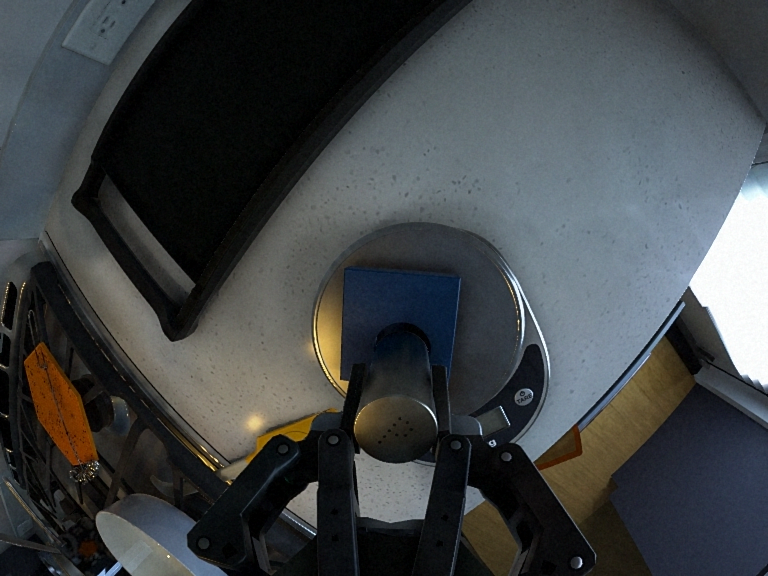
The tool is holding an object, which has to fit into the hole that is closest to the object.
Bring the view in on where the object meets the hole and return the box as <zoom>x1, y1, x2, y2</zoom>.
<zoom>290, 250, 480, 440</zoom>
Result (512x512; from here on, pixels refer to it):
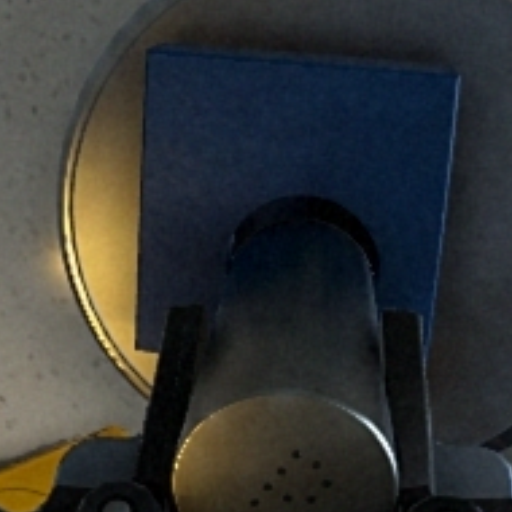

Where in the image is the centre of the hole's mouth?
[301, 270]

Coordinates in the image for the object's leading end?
[299, 287]

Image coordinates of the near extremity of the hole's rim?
[319, 197]

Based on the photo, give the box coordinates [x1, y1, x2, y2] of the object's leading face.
[226, 217, 373, 354]

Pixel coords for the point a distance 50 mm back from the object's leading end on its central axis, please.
[292, 390]

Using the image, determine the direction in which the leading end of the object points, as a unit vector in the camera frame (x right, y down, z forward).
[0.07, -0.16, 0.98]

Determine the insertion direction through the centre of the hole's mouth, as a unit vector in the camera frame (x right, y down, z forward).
[0.13, -0.15, 0.98]

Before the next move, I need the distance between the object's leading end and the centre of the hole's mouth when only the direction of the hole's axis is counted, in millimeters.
4.5 mm

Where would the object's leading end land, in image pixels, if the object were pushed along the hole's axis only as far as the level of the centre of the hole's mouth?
[301, 280]

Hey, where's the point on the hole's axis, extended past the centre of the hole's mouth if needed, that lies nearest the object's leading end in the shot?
[300, 276]

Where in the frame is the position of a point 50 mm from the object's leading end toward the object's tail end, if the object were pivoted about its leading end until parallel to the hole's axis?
[275, 386]

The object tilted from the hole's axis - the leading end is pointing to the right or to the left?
left

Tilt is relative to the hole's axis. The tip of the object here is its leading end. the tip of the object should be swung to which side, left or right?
right

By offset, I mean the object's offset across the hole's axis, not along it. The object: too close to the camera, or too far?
Too far
